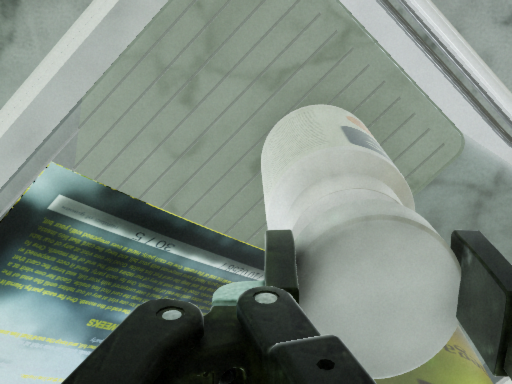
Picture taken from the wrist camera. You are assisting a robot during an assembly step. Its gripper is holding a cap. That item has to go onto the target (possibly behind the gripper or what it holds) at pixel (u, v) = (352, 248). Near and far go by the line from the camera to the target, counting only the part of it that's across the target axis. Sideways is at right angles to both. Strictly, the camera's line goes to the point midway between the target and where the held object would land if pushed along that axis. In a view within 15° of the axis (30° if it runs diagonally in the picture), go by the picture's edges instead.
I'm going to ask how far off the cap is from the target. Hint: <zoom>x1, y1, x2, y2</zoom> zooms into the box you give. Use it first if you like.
<zoom>210, 104, 490, 384</zoom>
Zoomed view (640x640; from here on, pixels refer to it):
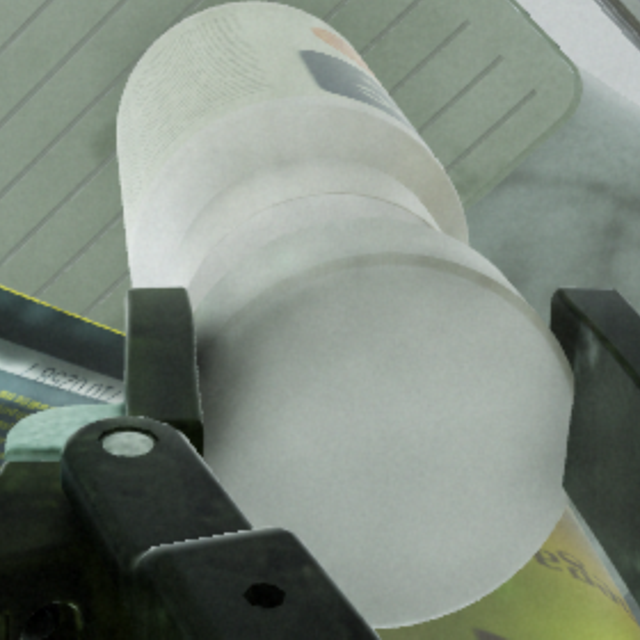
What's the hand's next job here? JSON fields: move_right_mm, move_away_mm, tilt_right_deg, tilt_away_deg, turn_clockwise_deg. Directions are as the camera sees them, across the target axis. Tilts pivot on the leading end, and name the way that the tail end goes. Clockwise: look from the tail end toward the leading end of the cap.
{"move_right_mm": -0.4, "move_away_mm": -0.1, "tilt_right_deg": -1, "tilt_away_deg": 6, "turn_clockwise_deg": 0}
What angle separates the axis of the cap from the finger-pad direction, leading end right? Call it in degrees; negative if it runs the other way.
0
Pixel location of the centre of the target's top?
(326, 331)
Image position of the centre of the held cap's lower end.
(355, 397)
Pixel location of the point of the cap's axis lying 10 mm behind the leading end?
(370, 431)
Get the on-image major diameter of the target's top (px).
301
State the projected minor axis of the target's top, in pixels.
263
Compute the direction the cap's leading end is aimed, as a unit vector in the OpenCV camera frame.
[0.00, -0.26, 0.97]
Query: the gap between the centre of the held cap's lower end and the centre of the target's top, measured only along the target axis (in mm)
18.8
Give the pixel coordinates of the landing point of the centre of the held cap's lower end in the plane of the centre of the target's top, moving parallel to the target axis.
(328, 330)
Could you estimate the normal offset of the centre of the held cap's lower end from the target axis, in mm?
0.4
